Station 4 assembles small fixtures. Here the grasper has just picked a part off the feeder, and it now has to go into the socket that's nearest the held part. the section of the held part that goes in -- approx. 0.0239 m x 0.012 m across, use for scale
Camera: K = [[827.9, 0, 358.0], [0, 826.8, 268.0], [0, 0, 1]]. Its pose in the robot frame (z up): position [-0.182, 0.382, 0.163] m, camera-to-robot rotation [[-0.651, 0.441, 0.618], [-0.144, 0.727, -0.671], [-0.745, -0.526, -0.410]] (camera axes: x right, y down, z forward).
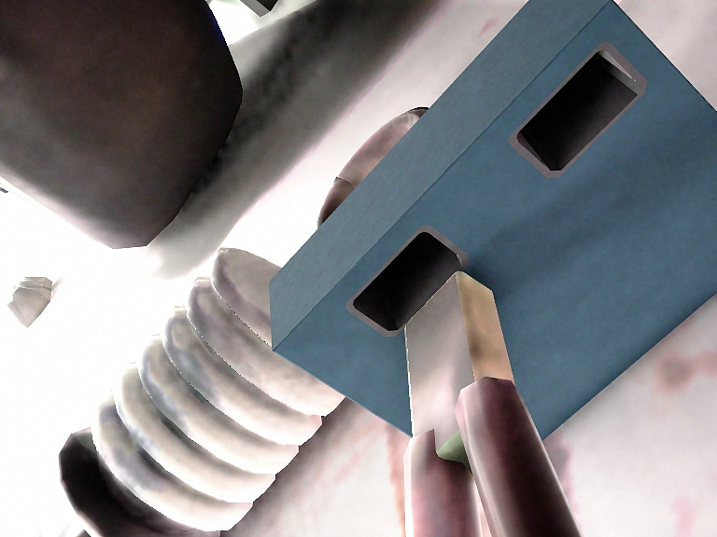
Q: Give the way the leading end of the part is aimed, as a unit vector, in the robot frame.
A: [0.36, -0.93, -0.08]
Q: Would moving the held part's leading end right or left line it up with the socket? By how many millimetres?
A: left, 6.7 mm
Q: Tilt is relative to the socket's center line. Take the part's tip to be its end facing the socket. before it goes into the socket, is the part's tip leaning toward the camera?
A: no
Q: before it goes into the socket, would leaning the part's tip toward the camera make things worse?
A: no
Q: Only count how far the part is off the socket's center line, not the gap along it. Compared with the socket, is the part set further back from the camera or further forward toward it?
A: Further back
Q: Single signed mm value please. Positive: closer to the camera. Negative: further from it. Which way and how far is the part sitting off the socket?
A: -9.1
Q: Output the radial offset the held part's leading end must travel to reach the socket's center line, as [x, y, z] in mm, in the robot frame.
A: [1.2, 0.5, 11.2]
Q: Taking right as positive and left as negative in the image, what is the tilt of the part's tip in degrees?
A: 3°
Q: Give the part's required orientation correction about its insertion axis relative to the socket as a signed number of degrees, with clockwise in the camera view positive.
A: 5°
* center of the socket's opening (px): (407,283)
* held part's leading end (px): (445,309)
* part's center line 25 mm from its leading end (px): (460,366)
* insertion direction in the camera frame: [-0.12, -0.50, 0.86]
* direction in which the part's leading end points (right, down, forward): [-0.04, -0.47, 0.88]
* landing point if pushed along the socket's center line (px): (443,303)
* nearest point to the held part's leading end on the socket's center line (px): (409,289)
